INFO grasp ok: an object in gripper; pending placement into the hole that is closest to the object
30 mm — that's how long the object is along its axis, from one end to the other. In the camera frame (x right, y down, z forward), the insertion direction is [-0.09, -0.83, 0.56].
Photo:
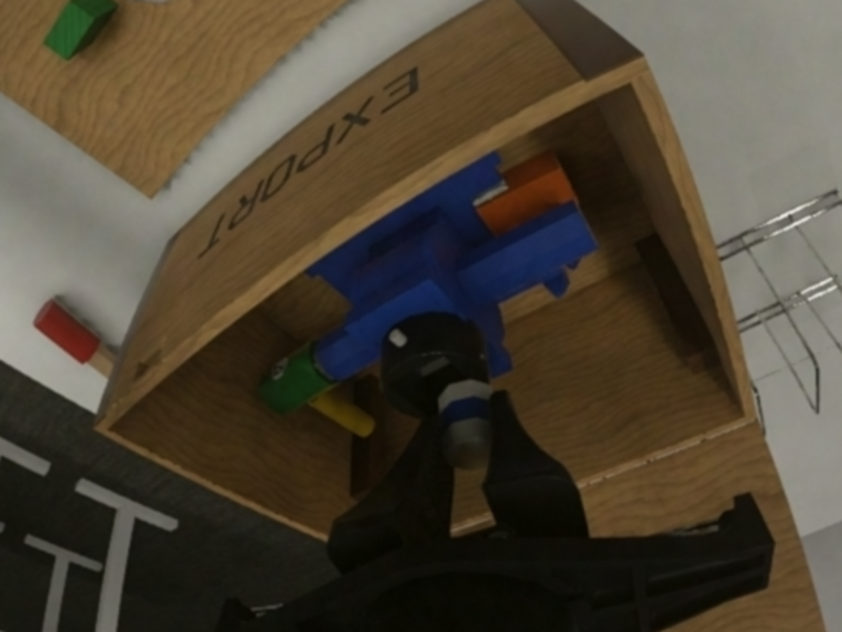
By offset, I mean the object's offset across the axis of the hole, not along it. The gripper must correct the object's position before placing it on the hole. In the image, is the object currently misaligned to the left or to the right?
To the right
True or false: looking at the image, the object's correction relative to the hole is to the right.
False
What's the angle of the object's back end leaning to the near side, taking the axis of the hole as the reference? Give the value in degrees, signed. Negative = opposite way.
0
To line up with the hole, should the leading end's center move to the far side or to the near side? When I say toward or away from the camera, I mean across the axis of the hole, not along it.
far side
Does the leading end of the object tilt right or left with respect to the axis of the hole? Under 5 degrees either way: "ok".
ok
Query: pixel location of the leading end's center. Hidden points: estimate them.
[467, 394]
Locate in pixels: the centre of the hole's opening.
[435, 389]
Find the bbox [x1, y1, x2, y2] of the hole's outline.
[386, 355, 483, 418]
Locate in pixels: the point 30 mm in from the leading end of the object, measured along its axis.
[474, 457]
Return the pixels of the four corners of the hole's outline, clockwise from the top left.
[386, 384], [443, 355], [483, 393], [429, 418]
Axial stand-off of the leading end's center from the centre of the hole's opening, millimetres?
5.7 mm
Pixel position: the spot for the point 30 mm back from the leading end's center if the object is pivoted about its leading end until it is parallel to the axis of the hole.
[474, 457]
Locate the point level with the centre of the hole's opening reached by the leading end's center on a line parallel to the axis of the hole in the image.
[466, 383]
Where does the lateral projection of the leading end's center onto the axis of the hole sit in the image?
[436, 399]
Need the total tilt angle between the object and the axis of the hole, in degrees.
0 degrees
